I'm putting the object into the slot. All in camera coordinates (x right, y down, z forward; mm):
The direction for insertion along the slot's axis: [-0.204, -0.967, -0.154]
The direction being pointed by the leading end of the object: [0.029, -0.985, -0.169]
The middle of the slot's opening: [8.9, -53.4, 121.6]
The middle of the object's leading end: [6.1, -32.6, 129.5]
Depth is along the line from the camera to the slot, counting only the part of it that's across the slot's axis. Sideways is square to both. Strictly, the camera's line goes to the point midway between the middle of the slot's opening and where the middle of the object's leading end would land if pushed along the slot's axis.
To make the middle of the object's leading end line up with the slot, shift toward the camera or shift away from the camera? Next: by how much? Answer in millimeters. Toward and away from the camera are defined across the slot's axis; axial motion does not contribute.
Toward, 4 mm
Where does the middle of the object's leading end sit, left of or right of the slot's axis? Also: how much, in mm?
Left, 8 mm
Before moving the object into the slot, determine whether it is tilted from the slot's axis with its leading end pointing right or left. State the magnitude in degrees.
Right, 13°
